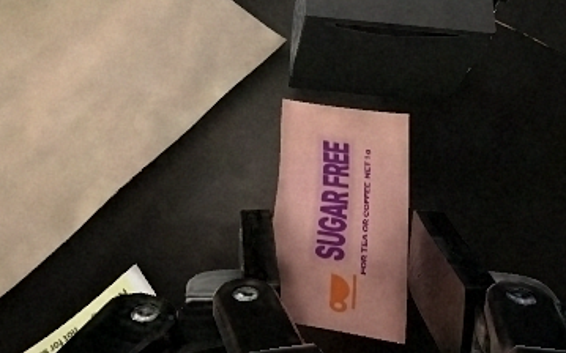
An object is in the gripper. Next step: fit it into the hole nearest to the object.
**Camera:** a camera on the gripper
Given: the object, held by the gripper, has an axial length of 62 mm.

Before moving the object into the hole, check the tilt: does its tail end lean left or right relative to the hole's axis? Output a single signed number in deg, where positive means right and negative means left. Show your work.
Leading end at (345, 107)
50 mm back along its center line: (336, 285)
If it were straight, that would be at (342, 284)
The difference has a component of 5.7 px left
At about 4.1 px/mm, that's 5.7 / 4.1 = 1.4 mm
Its tail end leans asin(1.4 / 50) = 2° that way, so its leading end points right
Final answer: -2
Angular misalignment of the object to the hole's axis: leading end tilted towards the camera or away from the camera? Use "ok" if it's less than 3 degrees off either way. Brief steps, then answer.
If it were straight, the object would be seen about 62° from end-on
It's seen about 63° from end-on
Its tail end leans 63 - 62 = 1° away from the camera, so its leading end points towards the camera
Final answer: ok
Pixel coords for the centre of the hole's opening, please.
(395, 32)
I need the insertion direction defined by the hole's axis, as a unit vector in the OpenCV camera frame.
[0.11, -0.88, 0.47]
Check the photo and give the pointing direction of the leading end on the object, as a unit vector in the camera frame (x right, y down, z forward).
[0.13, -0.88, 0.45]
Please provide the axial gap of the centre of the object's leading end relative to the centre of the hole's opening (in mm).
26.8
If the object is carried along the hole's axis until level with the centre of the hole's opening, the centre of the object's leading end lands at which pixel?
(346, 28)
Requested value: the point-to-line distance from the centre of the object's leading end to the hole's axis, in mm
14.7
